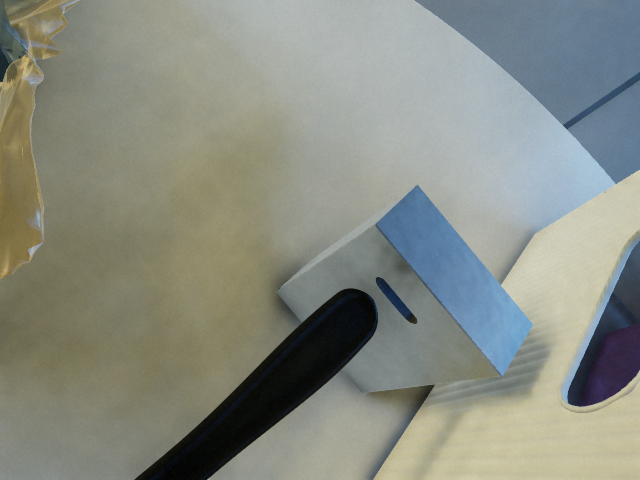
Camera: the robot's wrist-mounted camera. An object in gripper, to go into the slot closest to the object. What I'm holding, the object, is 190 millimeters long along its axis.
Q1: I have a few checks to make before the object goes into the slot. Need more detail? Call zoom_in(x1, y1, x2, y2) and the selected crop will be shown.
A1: zoom_in(180, 190, 470, 480)
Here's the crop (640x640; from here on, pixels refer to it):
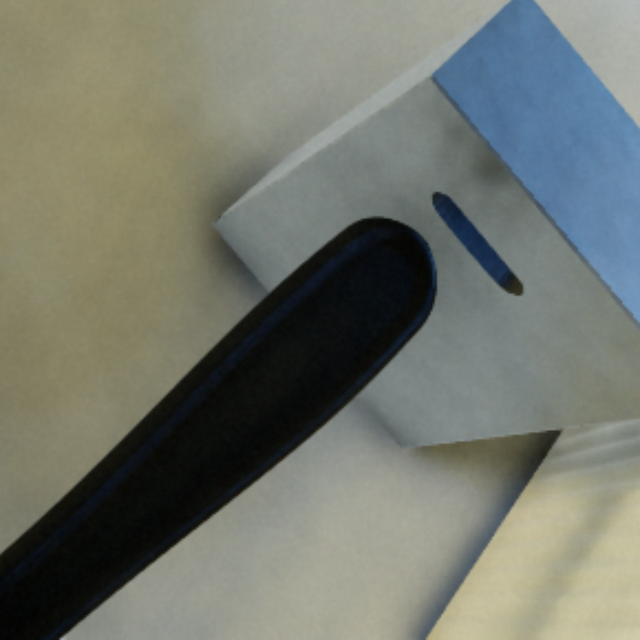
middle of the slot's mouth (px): (476, 244)
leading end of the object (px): (421, 241)
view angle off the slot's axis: 55°
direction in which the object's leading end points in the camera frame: [0.68, -0.51, 0.52]
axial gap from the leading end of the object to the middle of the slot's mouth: 7.1 mm
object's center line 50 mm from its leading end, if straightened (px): (207, 472)
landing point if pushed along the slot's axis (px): (446, 214)

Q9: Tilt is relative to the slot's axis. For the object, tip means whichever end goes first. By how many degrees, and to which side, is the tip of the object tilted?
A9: 4° to the right

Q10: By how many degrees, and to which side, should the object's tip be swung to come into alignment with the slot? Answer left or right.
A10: 4 degrees, left
